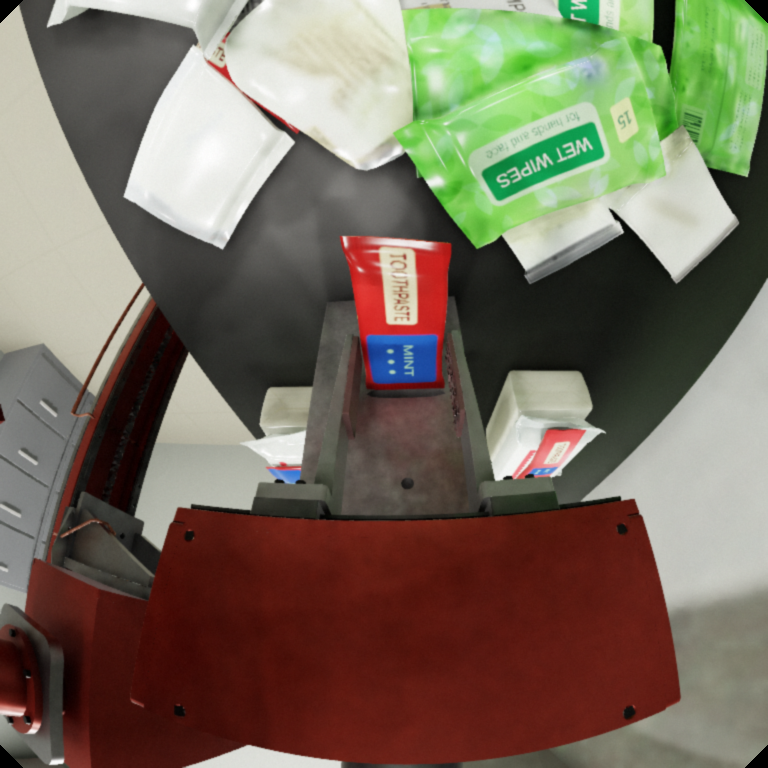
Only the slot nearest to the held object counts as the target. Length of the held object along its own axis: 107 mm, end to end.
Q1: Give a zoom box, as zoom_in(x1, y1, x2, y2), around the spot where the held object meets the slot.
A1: zoom_in(270, 210, 520, 460)
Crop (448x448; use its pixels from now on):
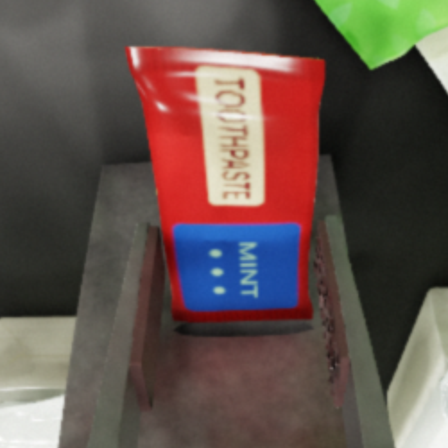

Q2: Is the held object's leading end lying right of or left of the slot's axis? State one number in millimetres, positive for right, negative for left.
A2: -0.1

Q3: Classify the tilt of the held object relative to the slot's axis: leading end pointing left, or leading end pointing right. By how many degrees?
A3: right, 1 degree

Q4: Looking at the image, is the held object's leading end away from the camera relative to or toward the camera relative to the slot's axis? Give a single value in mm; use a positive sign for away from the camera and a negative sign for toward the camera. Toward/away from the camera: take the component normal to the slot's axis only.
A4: +2.4

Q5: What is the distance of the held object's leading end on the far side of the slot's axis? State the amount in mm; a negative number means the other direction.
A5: +2.4

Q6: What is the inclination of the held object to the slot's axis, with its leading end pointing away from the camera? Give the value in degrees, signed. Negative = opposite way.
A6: 0

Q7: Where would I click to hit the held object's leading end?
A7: x=242, y=320

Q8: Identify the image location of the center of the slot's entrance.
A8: x=243, y=328

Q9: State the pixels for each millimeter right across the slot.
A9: 2.9

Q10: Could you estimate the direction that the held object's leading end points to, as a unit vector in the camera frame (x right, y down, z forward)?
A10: [0.09, 0.59, 0.80]

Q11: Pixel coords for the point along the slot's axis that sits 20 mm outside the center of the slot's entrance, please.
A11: x=241, y=293

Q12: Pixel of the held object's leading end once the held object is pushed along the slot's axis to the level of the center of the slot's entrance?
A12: x=243, y=322
